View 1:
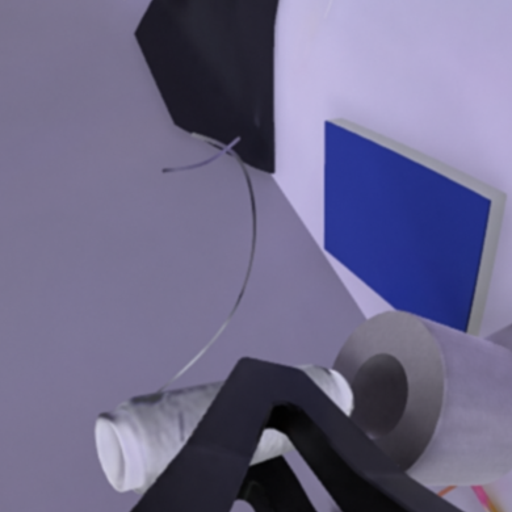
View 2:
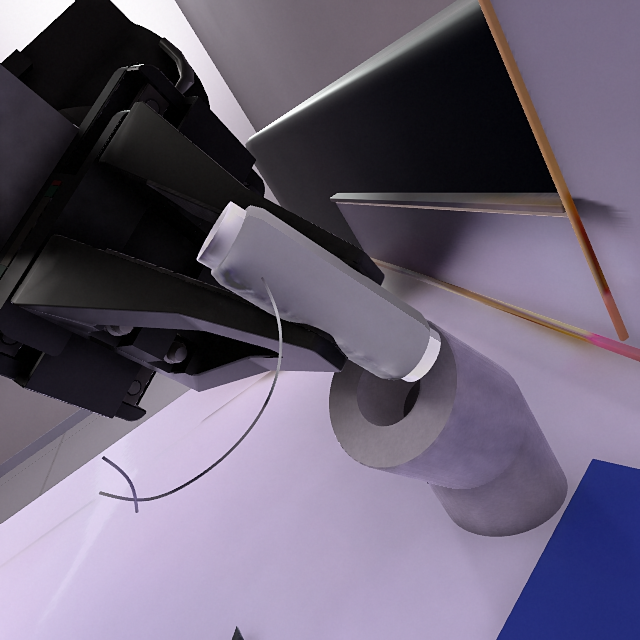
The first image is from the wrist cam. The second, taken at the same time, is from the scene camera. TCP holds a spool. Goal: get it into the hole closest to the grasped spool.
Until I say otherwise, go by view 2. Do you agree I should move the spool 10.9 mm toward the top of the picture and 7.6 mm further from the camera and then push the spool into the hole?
Not yet. That move goes the wrong way. Swing the spool's rear end 4° toward the bottom of the picture and 21° nearer to the camera, pivoting on its leading end. Move the spool 10.9 mm toward the bottom of the picture and 7.6 mm further from the camera. Then guide it straight in.
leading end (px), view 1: (331,397)
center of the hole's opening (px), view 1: (376,395)
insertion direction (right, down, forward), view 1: [0.78, 0.25, 0.58]
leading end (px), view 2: (420,356)
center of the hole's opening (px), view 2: (387,387)
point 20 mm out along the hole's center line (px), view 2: (337,366)
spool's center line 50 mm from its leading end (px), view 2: (246,249)
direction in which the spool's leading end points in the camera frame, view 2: [0.81, 0.48, 0.33]
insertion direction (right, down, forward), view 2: [0.67, 0.34, 0.66]
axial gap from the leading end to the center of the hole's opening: 3.0 mm
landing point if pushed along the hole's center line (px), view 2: (427,359)
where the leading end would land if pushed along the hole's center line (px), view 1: (341,399)
